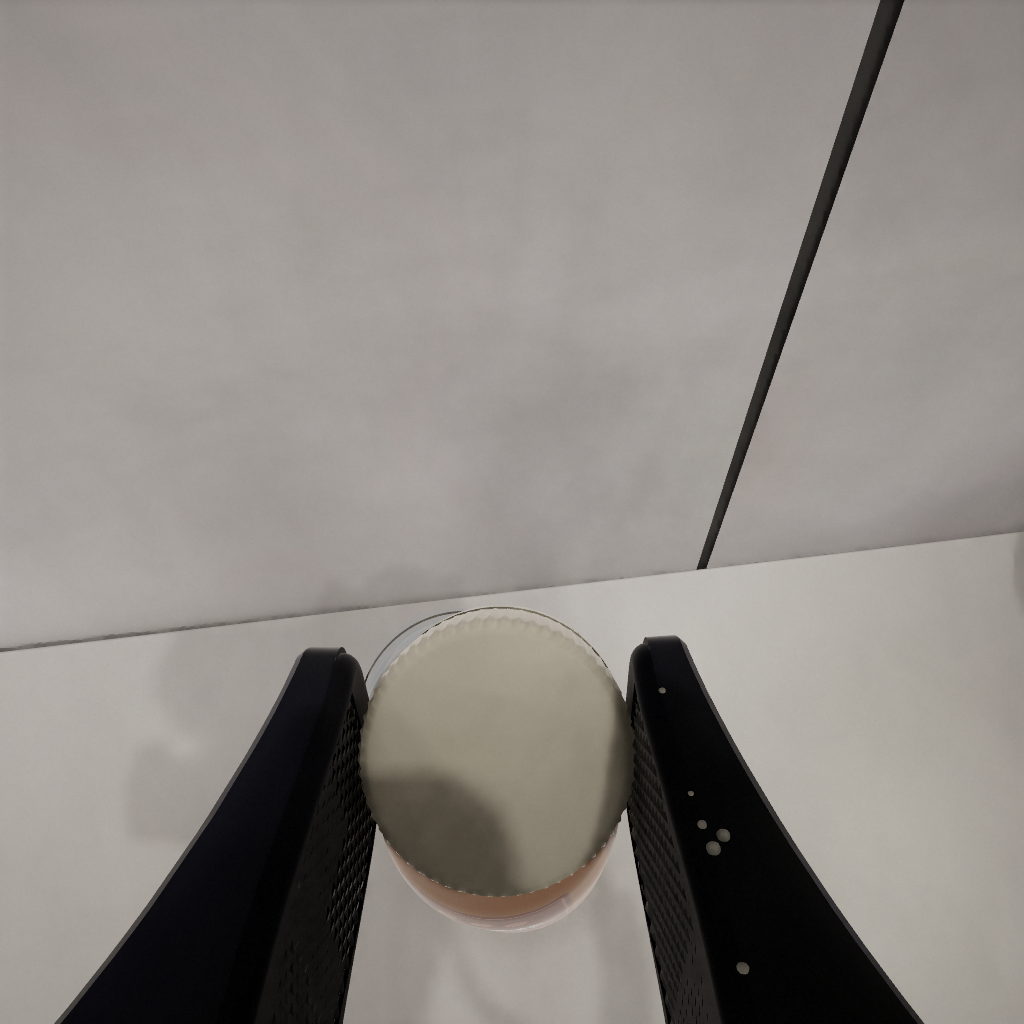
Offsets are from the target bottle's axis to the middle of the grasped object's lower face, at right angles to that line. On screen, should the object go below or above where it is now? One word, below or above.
above
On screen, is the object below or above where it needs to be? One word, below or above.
below
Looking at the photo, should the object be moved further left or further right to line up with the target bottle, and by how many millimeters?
Further left, 7.8 mm
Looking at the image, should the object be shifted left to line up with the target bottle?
Yes
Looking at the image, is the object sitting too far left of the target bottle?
No
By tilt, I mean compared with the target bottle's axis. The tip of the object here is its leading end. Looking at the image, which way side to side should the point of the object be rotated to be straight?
Right
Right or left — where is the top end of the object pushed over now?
It is pushed over to the right.
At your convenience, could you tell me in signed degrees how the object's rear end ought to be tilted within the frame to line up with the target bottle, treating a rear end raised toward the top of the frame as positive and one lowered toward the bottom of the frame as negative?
+25°
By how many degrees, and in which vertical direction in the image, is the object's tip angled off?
25° up
